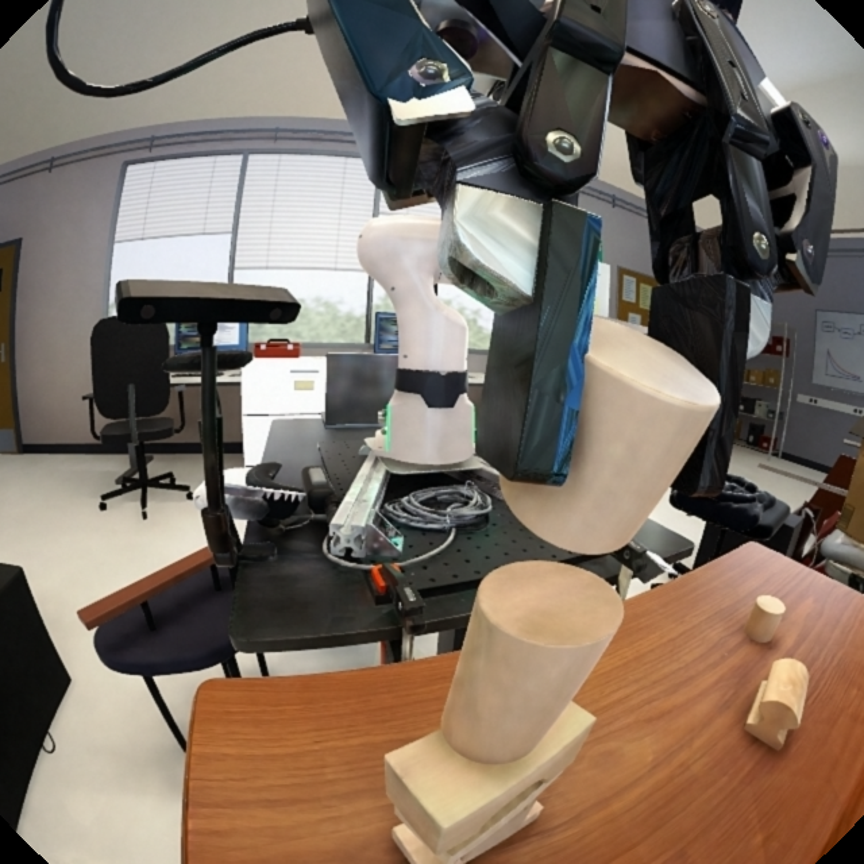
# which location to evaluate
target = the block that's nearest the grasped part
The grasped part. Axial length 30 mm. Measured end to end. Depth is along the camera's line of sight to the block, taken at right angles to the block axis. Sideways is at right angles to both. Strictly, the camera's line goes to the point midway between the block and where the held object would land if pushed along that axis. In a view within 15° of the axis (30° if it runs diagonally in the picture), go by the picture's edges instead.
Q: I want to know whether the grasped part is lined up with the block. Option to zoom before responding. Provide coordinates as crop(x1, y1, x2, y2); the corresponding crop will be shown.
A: crop(374, 270, 864, 760)
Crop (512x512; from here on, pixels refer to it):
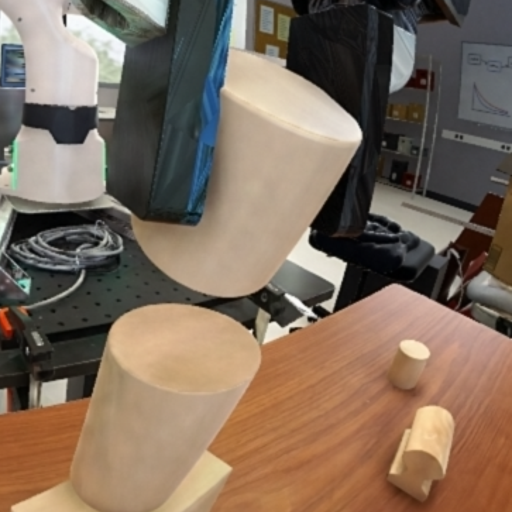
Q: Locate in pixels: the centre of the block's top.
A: (186, 340)
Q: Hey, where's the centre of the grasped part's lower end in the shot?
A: (205, 235)
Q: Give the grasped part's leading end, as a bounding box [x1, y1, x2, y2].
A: [129, 185, 274, 299]
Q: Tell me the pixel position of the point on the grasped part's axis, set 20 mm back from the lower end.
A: (253, 143)
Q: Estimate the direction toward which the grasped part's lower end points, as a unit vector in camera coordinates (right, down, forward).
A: [-0.19, 0.79, 0.58]
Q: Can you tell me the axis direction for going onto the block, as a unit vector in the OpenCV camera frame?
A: [-0.05, 0.98, 0.21]
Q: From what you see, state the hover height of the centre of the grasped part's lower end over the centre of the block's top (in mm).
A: 22.3
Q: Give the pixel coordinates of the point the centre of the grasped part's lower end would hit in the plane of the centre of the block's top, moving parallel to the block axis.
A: (185, 338)
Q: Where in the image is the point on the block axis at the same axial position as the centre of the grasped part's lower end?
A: (206, 236)
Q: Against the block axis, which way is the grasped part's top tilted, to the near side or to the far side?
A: Near side
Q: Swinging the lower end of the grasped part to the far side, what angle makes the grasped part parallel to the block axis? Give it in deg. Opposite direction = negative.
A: -19.2
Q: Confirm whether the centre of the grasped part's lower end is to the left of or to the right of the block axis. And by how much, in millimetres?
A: 0.3 mm left
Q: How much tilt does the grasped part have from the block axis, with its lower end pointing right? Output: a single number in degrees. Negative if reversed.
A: -16.3
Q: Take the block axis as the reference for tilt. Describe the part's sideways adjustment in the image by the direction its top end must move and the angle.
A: Left, 16.3°
